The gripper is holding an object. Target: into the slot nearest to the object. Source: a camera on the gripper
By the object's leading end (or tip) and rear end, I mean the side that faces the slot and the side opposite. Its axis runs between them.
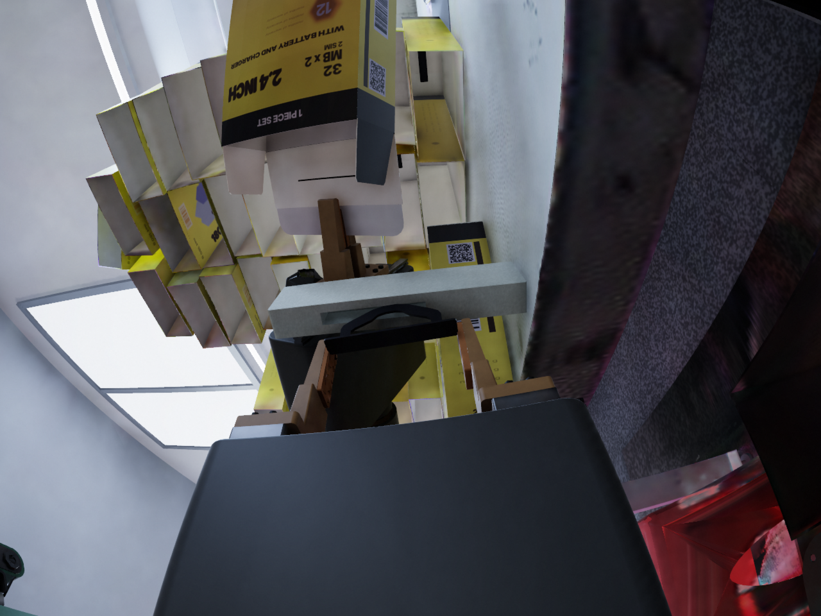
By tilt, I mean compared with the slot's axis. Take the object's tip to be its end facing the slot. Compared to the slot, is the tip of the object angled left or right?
Left.

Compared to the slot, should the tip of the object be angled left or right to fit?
Right.

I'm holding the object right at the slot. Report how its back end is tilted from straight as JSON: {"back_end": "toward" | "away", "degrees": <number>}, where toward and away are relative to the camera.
{"back_end": "away", "degrees": 13}

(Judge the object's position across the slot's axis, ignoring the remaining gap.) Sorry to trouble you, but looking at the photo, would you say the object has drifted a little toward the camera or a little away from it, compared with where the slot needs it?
toward

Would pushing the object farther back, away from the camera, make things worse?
No

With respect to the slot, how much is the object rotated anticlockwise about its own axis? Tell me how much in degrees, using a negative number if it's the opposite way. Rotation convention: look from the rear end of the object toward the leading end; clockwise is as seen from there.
3

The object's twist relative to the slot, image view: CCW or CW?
CCW

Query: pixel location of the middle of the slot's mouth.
(372, 313)

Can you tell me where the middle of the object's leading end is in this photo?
(390, 306)

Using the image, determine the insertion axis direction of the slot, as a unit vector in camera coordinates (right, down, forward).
[0.00, -0.41, 0.91]

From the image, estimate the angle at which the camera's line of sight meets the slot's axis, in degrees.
25°

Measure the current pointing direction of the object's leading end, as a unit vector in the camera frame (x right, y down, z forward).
[-0.04, -0.61, 0.79]

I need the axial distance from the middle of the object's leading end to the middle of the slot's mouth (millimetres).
1 mm

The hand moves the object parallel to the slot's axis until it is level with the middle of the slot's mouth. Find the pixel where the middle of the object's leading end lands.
(390, 305)
